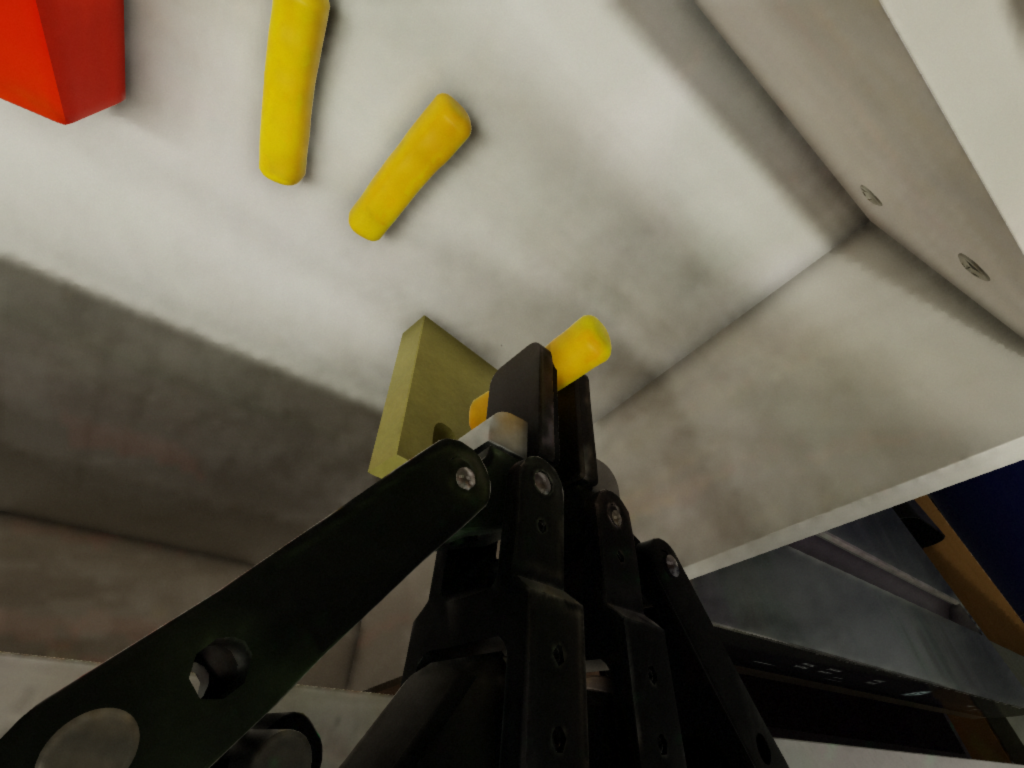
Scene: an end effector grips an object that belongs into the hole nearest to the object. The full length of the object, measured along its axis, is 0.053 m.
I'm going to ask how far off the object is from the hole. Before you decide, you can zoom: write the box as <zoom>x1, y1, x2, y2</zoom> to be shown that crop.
<zoom>400, 260, 690, 550</zoom>
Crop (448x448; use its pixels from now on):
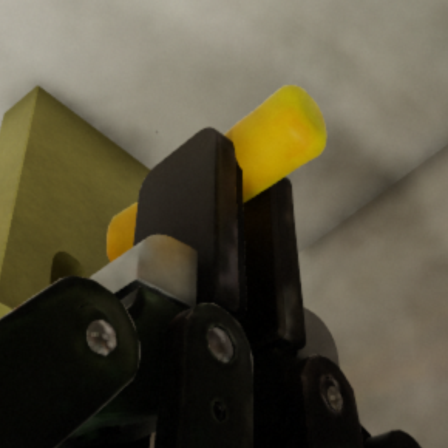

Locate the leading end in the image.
(117, 252)

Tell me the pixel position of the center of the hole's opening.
(69, 283)

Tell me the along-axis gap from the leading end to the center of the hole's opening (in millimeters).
23.9 mm

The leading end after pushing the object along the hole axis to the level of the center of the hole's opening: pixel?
(45, 296)

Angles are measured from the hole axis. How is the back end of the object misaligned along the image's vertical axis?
Tilted up

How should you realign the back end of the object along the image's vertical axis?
Tilt it down

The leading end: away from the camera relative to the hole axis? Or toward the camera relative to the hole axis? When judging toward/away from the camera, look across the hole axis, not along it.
toward

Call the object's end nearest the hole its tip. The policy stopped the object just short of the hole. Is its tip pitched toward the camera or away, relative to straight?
Its tip is pitched away from the camera.

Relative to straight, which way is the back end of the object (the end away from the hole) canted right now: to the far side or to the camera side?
Camera side
